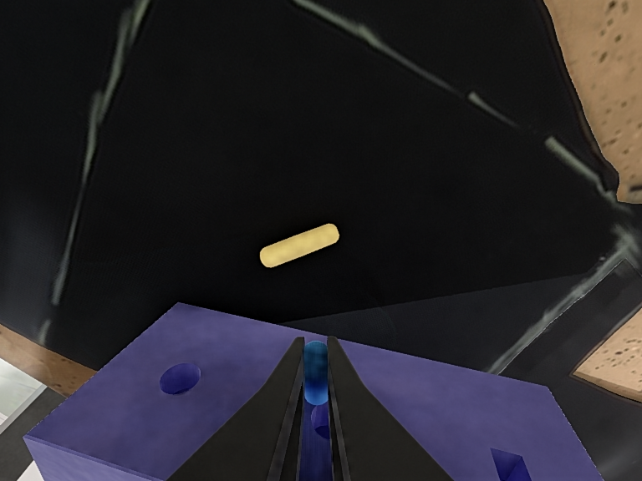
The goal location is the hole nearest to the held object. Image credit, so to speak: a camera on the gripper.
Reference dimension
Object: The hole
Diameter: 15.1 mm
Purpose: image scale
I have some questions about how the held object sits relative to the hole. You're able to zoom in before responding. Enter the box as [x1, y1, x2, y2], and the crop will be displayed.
[250, 320, 400, 470]
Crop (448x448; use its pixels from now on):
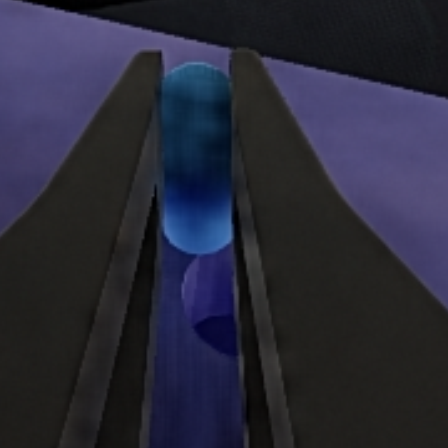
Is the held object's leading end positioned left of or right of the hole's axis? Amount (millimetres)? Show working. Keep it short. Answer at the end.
Leading end at (201, 227), hole at (242, 295)
Gap along the axis ≈ 2.8 mm
Pushed straight in, it lands at (199, 242)
Its miss has a component of 51.3 px left
Scale that way ≈ 7.88 px/mm
Offset = 51.3 / 7.88 = 6.5 mm
So: left, 6.5 mm
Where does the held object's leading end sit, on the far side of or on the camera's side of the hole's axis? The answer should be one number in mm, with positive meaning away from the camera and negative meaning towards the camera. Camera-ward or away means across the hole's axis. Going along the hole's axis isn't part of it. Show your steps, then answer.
Leading end at (201, 227), hole at (242, 295)
Gap along the axis ≈ 2.8 mm
Pushed straight in, it lands at (199, 242)
Its miss has a component of 42.3 px away from the camera
Scale that way ≈ 7.29 px/mm
Offset = 42.3 / 7.29 = 5.8 mm
So: 5.8
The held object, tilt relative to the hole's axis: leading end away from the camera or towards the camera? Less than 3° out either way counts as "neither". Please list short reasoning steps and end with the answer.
If it were straight, the held object would be seen about 38° from end-on
It's seen about 37° from end-on
Its tail end leans 38 - 37 = 1° towards the camera, so its leading end points away from the camera
So: neither
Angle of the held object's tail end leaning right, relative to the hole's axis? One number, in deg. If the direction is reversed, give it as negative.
-7
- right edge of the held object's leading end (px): (237, 232)
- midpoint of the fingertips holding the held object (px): (197, 90)
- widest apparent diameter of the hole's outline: 128 px
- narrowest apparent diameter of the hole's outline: 113 px
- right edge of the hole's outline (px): (304, 308)
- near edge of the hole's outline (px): (235, 358)
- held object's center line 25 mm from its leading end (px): (194, 83)
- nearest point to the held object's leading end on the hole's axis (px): (245, 280)
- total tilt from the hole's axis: 7°
